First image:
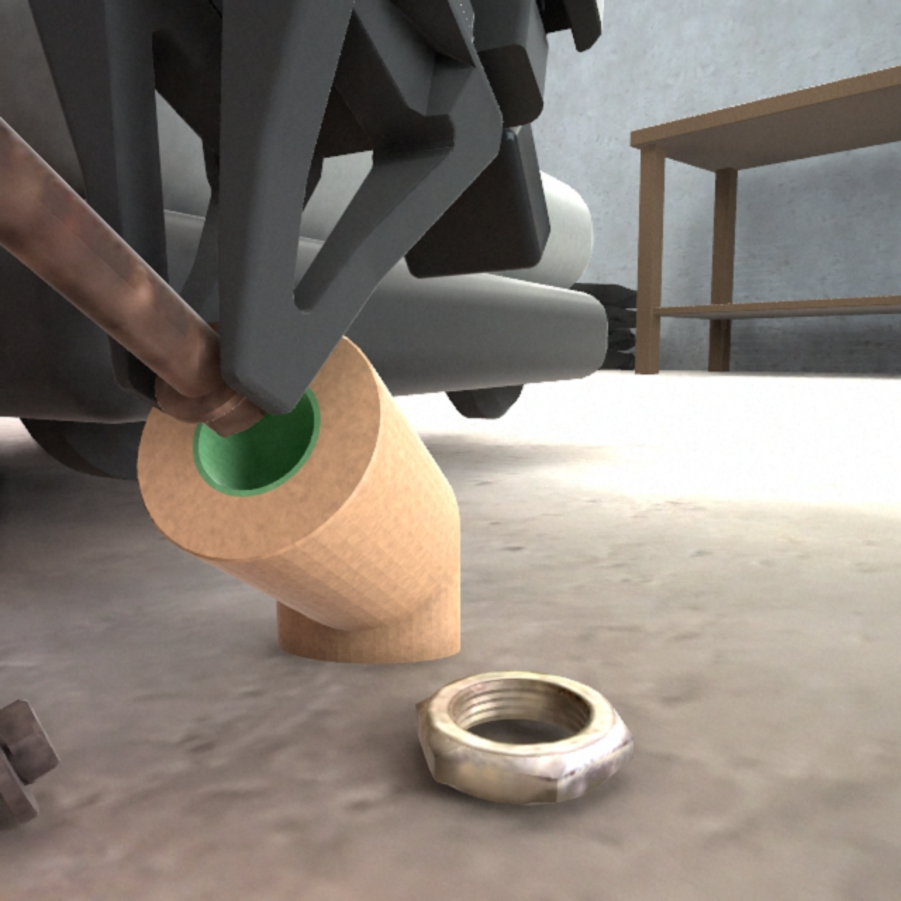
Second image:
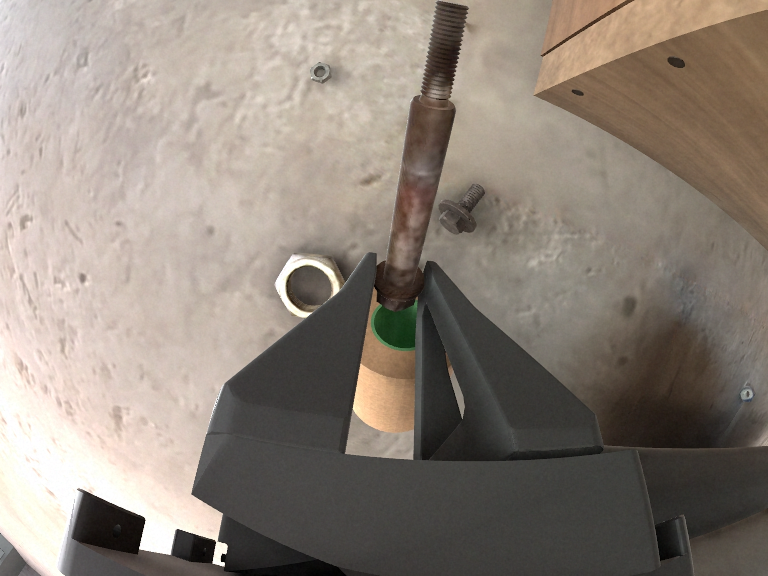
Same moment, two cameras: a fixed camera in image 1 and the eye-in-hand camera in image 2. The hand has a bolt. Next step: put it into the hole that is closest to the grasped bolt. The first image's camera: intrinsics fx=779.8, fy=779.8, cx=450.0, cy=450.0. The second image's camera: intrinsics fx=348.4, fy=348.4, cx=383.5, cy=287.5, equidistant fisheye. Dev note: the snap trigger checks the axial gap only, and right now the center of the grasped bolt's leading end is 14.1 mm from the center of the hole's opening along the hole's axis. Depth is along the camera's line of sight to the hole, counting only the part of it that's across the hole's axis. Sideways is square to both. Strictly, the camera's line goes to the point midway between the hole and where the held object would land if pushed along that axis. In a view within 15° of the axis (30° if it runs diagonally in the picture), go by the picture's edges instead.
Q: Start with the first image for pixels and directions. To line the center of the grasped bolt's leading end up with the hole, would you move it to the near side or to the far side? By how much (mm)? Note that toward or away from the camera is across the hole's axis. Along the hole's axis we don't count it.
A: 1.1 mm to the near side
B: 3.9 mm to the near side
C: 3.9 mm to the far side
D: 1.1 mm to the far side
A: C
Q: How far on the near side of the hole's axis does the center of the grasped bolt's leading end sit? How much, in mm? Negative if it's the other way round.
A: 3.9
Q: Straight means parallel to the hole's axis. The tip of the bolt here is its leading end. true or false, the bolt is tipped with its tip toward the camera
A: true
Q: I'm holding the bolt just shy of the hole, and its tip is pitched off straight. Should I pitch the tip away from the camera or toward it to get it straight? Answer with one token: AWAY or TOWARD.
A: AWAY
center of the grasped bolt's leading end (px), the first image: [238, 400]
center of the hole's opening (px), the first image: [255, 431]
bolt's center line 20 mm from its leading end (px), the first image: [163, 331]
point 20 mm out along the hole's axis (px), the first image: [197, 378]
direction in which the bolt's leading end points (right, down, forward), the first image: [0.30, 0.43, 0.85]
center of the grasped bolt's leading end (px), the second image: [395, 296]
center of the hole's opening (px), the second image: [404, 322]
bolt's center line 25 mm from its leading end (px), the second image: [405, 244]
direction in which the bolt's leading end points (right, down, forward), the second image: [-0.10, 0.63, 0.77]
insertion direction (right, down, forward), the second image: [-0.04, 0.66, 0.75]
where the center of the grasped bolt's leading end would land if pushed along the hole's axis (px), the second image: [392, 320]
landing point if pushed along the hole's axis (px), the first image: [276, 436]
